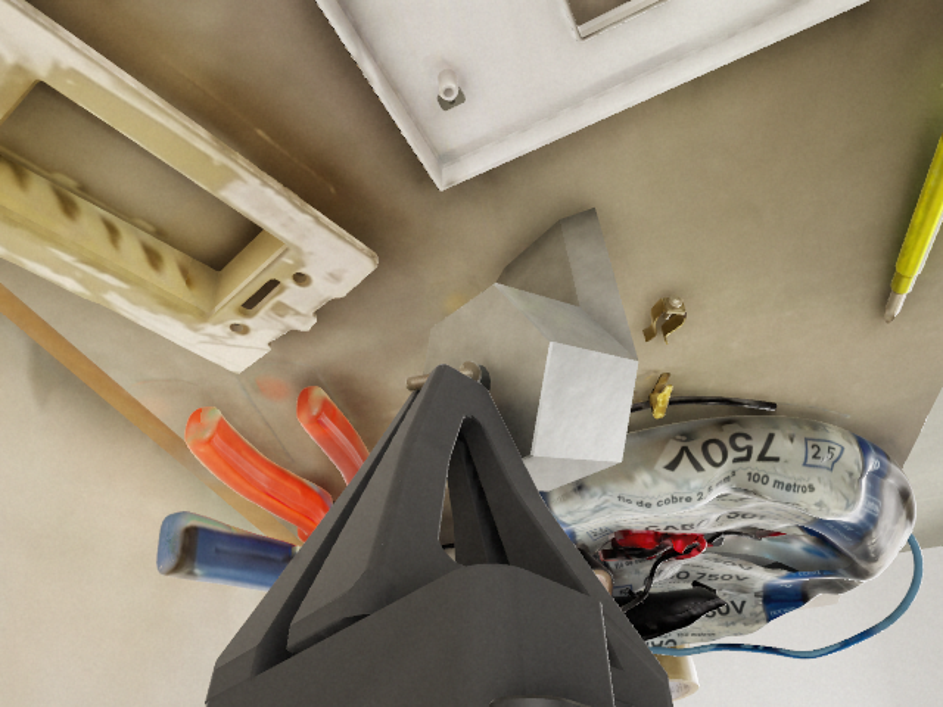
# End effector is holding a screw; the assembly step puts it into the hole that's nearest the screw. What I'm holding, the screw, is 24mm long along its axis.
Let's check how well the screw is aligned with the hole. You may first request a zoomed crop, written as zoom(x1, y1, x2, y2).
zoom(360, 280, 540, 460)
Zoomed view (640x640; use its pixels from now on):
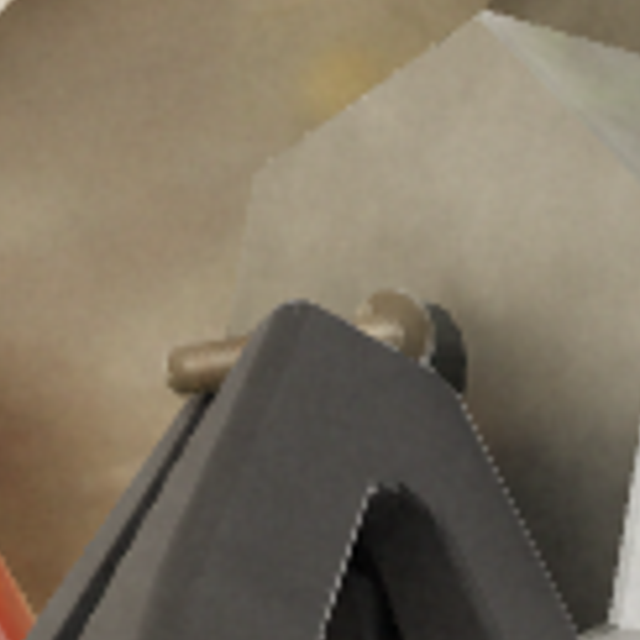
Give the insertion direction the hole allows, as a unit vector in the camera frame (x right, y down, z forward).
[0.74, 0.14, 0.65]
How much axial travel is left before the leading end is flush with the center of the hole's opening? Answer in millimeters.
1 mm
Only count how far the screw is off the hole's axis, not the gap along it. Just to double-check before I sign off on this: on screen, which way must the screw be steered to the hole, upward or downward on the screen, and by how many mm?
Downward, 3 mm
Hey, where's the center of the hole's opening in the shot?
(414, 375)
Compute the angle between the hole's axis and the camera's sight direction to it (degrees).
48.4 degrees
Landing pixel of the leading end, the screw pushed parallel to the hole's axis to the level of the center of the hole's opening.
(419, 335)
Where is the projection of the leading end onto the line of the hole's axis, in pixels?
(400, 373)
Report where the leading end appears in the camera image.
(405, 332)
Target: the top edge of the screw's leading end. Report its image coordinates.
(406, 287)
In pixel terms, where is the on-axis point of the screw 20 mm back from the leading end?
(216, 365)
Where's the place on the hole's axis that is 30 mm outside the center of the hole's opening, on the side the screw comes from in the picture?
(60, 321)
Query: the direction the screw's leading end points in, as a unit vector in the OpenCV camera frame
[0.60, -0.08, 0.79]
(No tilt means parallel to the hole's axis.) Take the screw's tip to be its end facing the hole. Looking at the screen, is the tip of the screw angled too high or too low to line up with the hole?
Too high
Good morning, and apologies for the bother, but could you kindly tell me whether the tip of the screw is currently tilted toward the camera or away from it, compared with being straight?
Away
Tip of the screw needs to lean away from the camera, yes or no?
No
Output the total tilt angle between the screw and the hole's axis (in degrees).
17.2 degrees
